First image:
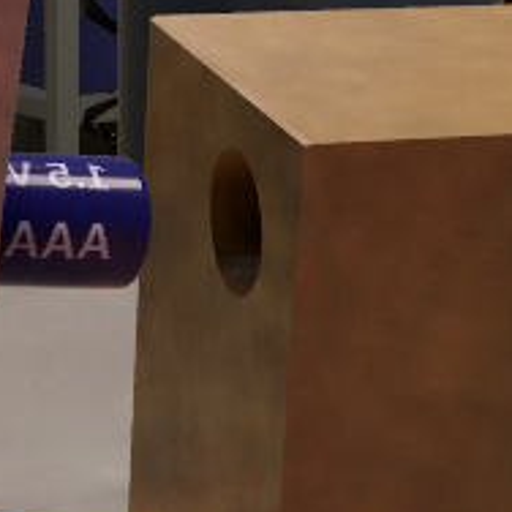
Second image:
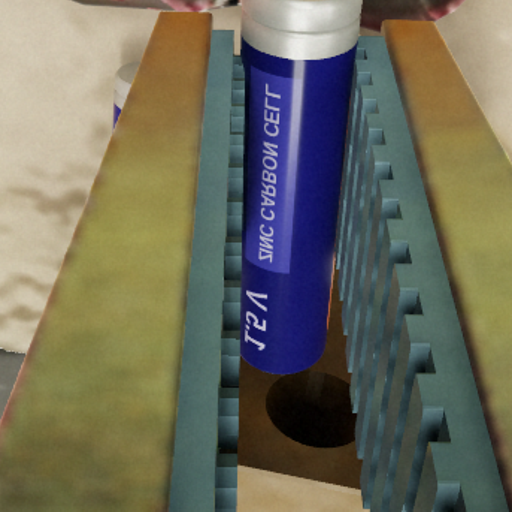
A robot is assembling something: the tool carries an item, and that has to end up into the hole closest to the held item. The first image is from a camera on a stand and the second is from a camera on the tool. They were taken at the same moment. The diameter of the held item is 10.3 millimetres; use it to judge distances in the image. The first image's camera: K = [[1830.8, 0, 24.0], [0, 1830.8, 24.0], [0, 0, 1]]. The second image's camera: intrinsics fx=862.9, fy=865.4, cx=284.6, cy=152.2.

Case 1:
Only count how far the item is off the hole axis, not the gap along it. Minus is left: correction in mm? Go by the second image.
6 mm
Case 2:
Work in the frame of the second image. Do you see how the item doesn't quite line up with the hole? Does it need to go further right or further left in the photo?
It needs to go further right.
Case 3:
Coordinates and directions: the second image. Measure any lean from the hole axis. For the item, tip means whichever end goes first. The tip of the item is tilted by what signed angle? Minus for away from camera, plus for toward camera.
-7°
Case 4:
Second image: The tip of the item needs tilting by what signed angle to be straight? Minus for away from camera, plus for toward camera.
+7°
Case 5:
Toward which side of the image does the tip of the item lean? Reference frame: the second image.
Right
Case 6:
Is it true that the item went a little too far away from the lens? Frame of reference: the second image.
No
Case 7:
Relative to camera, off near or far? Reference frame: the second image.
Near
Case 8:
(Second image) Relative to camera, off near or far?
Near
